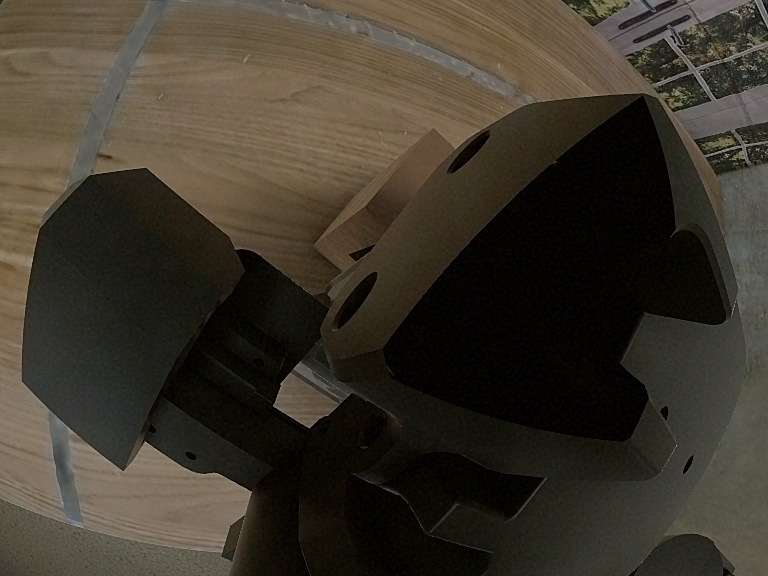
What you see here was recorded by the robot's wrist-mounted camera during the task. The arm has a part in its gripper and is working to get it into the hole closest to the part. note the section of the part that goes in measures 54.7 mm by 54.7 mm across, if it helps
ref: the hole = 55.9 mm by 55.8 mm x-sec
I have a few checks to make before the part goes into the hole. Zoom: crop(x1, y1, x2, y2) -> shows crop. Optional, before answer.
crop(250, 160, 530, 440)
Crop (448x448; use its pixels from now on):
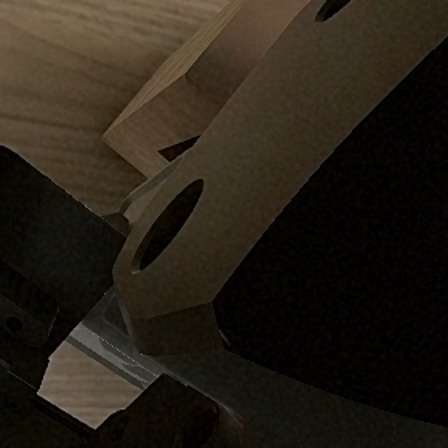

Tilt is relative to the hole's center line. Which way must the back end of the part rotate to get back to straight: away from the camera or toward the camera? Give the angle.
Away from the camera, 13°

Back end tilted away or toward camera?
toward

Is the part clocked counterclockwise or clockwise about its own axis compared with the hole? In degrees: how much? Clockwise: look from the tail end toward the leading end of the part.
Counterclockwise, 2 deg

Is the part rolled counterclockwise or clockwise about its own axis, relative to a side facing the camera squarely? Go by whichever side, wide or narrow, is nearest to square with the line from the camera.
Clockwise

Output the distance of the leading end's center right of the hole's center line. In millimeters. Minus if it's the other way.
-0.2

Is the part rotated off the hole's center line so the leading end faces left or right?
Left
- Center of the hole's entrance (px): (245, 199)
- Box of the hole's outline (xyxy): [156, 131, 351, 257]
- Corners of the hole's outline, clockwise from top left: (156, 151), (209, 131), (351, 257), (268, 245)
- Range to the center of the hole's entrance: 17.7 cm
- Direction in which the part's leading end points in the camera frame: [0.47, -0.77, 0.44]
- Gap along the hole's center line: 10.0 mm
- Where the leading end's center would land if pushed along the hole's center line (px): (244, 198)
